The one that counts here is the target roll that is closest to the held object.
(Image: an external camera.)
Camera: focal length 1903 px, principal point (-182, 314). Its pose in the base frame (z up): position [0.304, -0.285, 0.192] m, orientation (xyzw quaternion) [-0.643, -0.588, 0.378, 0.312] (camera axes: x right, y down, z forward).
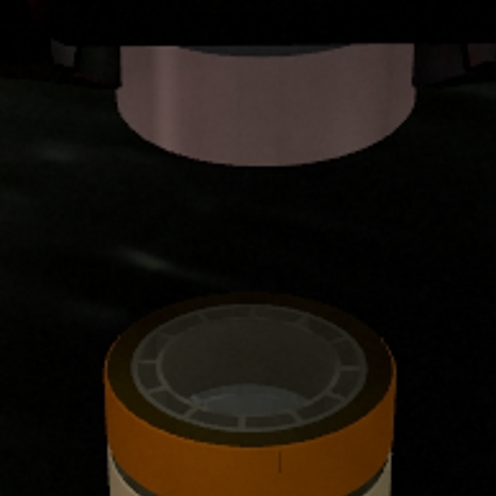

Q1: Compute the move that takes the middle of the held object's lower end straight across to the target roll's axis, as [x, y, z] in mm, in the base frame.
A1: [24.5, -7.7, 0.0]
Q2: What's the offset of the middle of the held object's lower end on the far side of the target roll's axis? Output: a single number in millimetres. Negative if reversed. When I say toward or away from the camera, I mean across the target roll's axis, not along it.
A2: 26
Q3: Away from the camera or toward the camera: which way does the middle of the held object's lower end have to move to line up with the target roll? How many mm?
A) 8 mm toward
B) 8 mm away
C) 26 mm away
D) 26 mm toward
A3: D
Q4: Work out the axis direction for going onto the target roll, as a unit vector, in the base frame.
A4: [0.00, 0.00, -1.00]
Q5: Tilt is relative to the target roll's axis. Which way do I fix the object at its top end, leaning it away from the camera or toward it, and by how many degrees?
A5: Away from the camera, 2°
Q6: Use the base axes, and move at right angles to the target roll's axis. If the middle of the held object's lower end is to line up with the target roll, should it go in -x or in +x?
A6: +x
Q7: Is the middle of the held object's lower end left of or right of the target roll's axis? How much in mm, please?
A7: 2 mm right
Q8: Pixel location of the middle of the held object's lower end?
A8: (263, 95)
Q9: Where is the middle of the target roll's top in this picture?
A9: (247, 364)
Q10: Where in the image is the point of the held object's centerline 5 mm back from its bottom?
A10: (264, 66)
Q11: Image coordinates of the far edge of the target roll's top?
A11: (248, 290)
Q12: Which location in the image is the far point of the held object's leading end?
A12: (263, 32)
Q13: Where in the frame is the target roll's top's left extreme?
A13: (103, 363)
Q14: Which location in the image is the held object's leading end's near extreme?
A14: (263, 167)
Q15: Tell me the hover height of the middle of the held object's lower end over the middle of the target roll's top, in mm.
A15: 32
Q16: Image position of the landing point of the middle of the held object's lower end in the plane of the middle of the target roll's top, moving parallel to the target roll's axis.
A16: (262, 276)
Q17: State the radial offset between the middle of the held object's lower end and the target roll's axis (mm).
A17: 26
